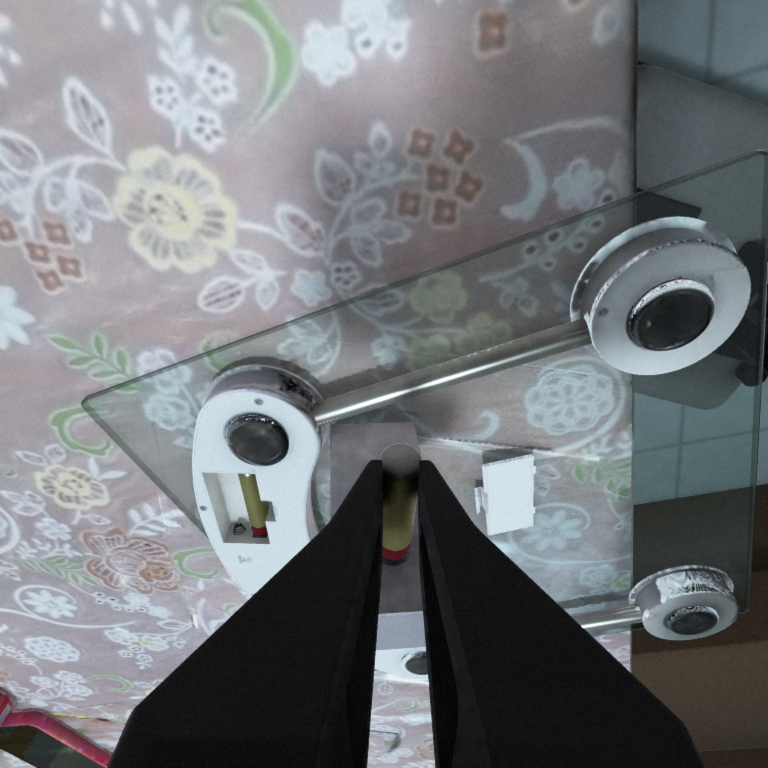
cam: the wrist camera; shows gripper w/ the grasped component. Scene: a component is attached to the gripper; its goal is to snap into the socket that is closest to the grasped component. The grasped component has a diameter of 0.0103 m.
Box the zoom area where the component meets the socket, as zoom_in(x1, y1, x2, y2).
zoom_in(310, 450, 480, 620)
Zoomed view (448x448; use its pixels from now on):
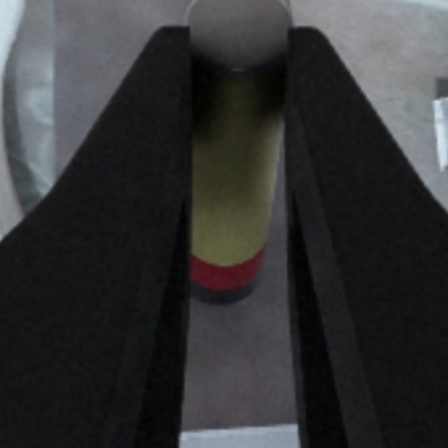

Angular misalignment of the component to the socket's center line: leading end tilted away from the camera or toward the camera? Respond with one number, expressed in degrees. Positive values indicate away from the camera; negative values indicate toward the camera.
8

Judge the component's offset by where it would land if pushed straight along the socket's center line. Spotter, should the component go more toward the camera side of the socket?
No

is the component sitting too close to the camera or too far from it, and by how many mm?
too close to the camera, 2 mm
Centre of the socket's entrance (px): x=217, y=262
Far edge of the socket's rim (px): x=220, y=222
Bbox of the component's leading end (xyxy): [180, 219, 261, 294]
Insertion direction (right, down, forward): [-0.04, 0.82, 0.58]
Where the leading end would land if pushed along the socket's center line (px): x=218, y=279
